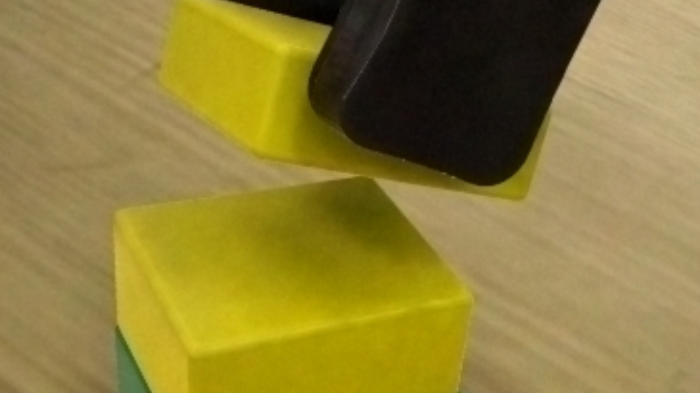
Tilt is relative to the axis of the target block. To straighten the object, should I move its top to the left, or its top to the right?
Top to the left
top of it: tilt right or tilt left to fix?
left
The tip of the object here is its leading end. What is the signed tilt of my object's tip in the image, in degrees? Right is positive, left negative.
-10°
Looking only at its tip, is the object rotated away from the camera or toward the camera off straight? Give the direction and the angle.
Toward the camera, 19°
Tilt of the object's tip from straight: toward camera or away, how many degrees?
Toward, 19°
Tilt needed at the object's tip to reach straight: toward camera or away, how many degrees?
Away, 19°
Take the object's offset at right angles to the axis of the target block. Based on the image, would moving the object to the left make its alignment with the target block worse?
No
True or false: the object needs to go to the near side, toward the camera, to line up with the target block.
True
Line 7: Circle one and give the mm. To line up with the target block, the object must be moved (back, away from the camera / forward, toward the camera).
Forward, toward the camera, 2.4 mm
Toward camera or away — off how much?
2.4 mm away from the camera.
